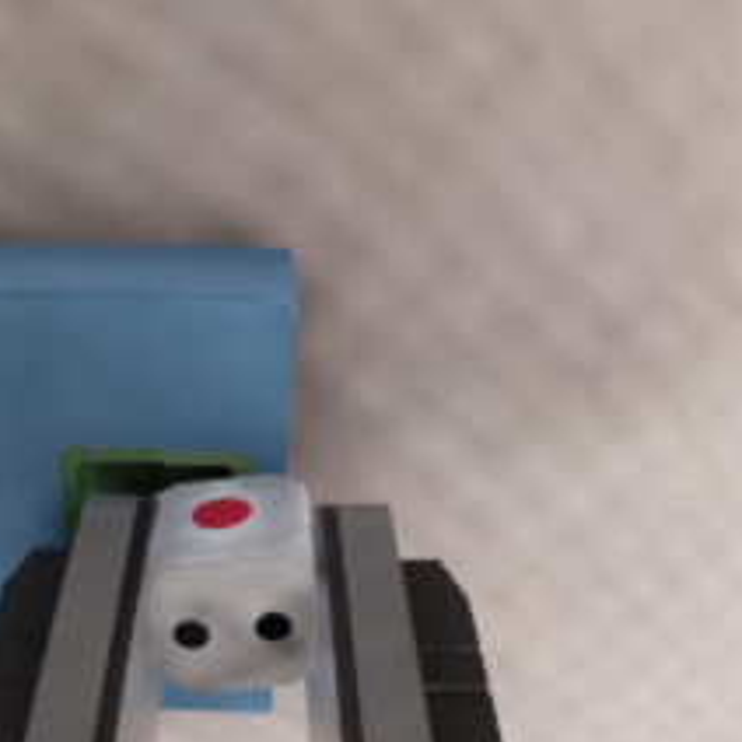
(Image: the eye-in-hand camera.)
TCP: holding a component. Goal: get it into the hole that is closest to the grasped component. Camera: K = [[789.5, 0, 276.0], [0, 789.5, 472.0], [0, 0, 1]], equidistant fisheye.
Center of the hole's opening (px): (156, 530)
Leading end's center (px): (234, 541)
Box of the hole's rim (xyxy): [74, 460, 235, 594]
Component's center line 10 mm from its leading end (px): (233, 597)
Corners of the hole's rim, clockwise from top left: (74, 460), (235, 466), (233, 594), (87, 587)
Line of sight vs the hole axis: 35.4°
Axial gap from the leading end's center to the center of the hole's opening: 1.6 mm
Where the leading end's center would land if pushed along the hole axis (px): (234, 533)
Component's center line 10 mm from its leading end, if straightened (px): (231, 601)
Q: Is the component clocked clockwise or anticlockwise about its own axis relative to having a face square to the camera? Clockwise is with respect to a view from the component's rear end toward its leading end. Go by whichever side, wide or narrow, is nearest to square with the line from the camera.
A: Anticlockwise
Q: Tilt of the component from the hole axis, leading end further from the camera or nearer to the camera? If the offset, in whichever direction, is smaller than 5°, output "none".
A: none
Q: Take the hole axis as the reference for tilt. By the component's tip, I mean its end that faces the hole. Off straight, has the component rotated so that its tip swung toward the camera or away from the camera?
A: Away from the camera
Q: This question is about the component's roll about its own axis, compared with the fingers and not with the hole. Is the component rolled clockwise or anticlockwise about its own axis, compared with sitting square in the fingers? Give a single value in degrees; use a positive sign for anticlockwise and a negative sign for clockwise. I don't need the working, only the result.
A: 8.8
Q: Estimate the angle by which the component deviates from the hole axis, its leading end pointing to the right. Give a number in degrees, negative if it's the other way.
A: -0.8
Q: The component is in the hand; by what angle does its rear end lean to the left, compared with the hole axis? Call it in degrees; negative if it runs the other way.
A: -0.8
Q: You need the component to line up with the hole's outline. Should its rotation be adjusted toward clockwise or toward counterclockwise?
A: It should be adjusted toward clockwise.
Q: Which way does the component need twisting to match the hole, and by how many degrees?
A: Clockwise, 9.0°
